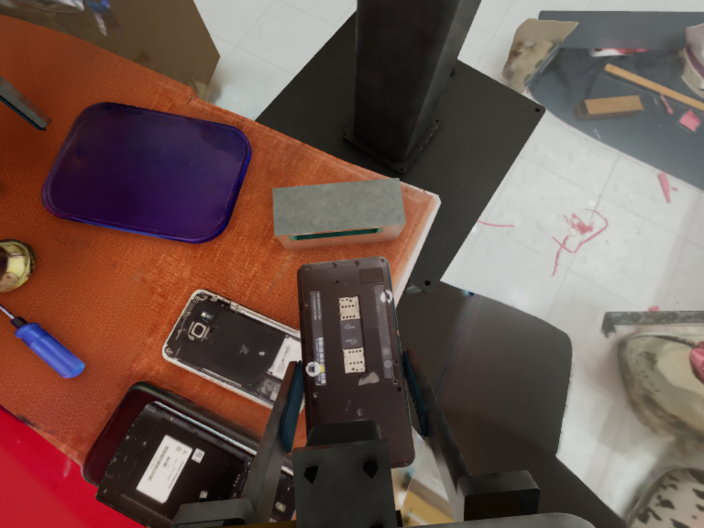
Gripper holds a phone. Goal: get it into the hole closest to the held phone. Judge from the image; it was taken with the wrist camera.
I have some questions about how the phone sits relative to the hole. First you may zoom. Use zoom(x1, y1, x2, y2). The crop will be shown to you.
zoom(160, 100, 470, 410)
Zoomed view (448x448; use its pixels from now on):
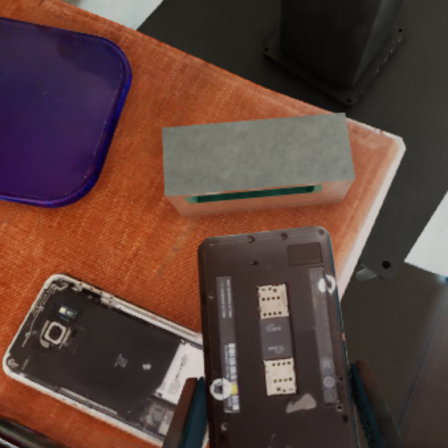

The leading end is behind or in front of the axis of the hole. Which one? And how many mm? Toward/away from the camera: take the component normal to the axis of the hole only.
Can't tell exactly from this view: probably between 25 mm in front and 14 mm in front. A closer look or another angle would help.

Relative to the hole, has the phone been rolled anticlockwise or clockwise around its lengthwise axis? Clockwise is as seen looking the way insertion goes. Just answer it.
Anticlockwise

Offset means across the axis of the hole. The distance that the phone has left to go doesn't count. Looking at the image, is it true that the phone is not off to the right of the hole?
No

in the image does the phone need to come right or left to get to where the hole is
left

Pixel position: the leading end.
(262, 232)

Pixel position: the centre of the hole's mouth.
(254, 194)

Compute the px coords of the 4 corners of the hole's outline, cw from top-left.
(191, 196), (315, 185), (313, 192), (195, 203)

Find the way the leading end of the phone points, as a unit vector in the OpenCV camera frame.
[-0.11, -0.97, 0.21]

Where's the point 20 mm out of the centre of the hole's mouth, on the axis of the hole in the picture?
(257, 224)

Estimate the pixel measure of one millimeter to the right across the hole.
1.6

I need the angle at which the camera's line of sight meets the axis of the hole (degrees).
71.0

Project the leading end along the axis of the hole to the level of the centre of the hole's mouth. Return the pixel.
(257, 180)
